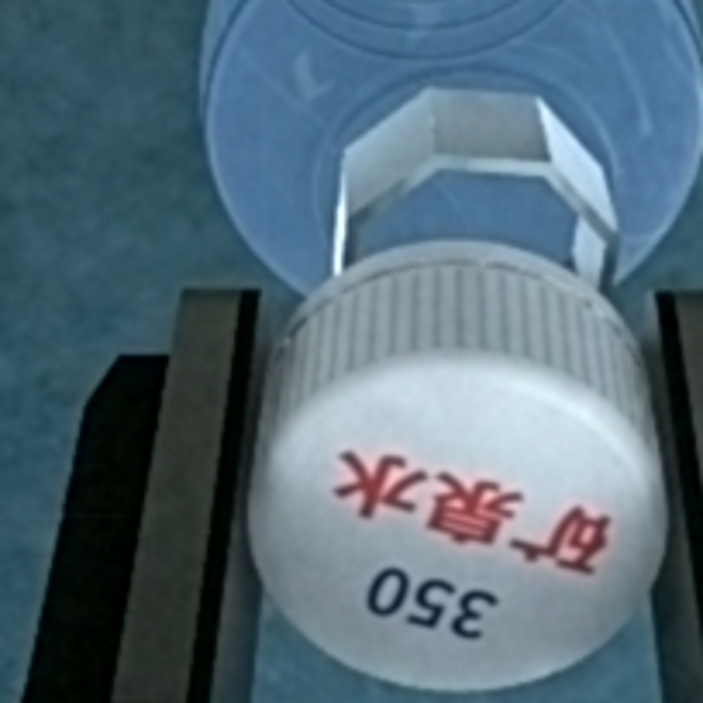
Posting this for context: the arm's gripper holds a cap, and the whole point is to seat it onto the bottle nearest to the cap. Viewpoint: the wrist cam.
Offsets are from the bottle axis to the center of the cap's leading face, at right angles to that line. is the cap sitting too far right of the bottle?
no

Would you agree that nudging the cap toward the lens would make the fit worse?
No

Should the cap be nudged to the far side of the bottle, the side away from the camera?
No

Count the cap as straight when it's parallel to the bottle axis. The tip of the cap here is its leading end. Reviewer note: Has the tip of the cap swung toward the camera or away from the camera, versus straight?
The tip has swung 2° away from the camera.

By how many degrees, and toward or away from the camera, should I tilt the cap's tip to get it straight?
2 degrees, toward the camera.

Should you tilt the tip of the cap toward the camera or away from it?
toward

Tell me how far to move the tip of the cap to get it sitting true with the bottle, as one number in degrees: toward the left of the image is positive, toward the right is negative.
3°

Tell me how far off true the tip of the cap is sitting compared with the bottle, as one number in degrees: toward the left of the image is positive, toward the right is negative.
-3°
